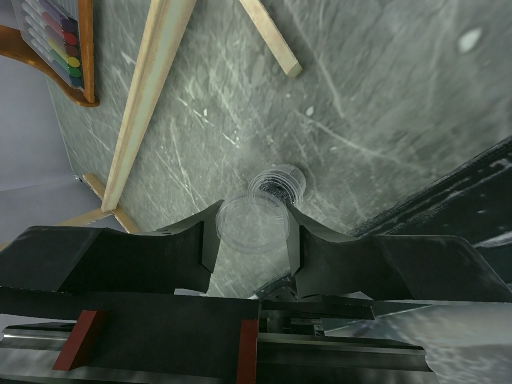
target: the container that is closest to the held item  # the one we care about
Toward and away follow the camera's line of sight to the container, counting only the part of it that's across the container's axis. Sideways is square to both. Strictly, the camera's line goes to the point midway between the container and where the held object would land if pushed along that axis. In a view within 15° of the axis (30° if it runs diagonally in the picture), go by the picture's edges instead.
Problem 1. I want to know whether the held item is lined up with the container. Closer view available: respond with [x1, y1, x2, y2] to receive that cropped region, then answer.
[200, 150, 330, 280]
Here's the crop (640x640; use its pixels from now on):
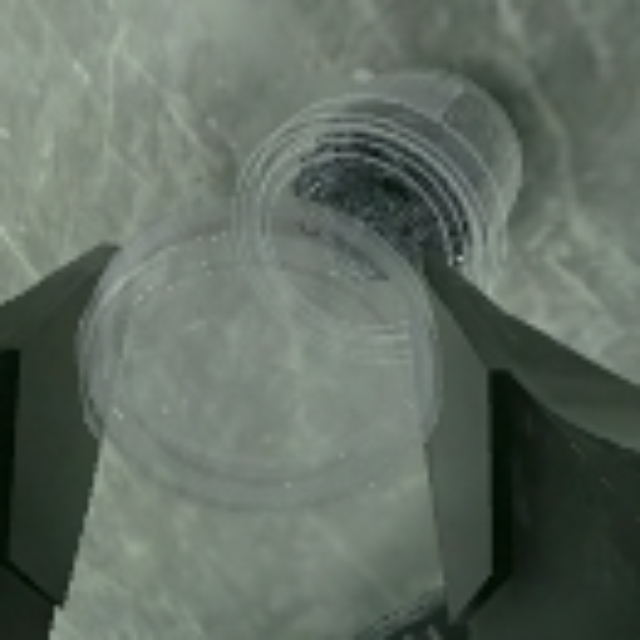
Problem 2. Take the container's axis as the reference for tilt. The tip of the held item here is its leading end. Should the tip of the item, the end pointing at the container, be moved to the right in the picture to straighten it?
Yes
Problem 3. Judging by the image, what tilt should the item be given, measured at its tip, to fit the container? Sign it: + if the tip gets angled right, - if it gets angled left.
21°
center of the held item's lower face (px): (261, 344)
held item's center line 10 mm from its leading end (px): (257, 384)
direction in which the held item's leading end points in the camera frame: [0.05, -0.47, 0.88]
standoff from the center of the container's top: 40 mm
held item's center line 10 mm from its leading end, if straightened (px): (233, 378)
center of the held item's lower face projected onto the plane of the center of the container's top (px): (343, 244)
